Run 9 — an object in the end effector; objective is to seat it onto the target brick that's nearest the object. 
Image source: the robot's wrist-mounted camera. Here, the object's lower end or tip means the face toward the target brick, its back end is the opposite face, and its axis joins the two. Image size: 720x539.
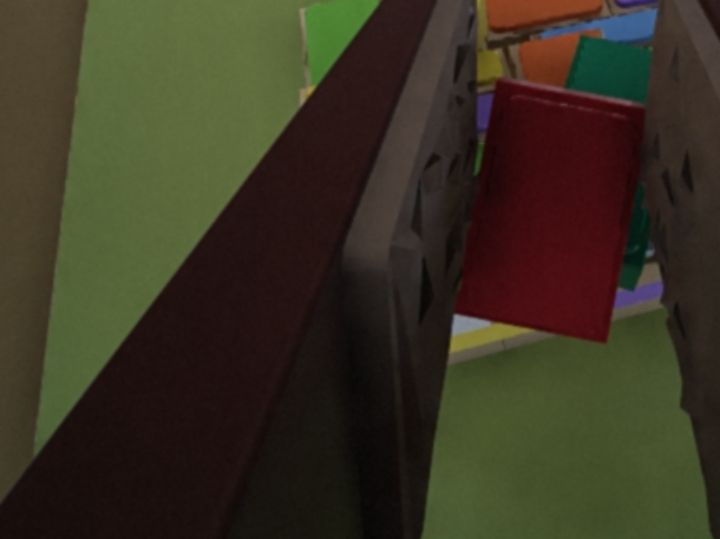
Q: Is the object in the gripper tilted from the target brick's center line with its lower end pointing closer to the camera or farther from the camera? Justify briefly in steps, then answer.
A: Lower end at (550, 193)
10 mm back along its center line: (551, 212)
If it were straight, that would be at (552, 153)
The difference has a component of 51.6 px closer to the camera
At about 9.27 px/mm, that's 51.6 / 9.27 = 5.6 mm
Its back end leans asin(5.6 / 10) = 34° that way, so its lower end points farther from the camera
Answer: farther
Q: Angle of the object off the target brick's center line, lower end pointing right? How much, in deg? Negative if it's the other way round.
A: -4
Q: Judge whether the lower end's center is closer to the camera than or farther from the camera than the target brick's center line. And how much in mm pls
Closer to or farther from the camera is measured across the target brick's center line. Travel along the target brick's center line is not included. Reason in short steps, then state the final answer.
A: Lower end at (550, 193), target brick at (610, 132)
Gap along the axis ≈ 8.5 mm
Pushed straight on, it lands at (549, 220)
Its miss has a component of 95.9 px closer to the camera
Scale that way ≈ 7.24 px/mm
Offset = 95.9 / 7.24 = 13.2 mm
Answer: closer, 13.2 mm
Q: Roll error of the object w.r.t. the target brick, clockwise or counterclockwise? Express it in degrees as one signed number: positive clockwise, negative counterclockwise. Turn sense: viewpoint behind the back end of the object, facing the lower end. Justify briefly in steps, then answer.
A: Across its lower end, its midline runs from (482, 179) to (619, 206)
Matched to the target brick, that would run from (483, 173) to (618, 212)
So it's rolled about 5° counterclockwise
Answer: -5
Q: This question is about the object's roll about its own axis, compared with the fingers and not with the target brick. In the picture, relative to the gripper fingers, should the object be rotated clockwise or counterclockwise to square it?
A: It should be rotated counterclockwise.
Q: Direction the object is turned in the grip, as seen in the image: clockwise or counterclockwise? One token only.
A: clockwise
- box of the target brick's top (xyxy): [527, 32, 680, 253]
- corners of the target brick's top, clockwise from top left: (586, 32), (680, 54), (638, 253), (527, 223)
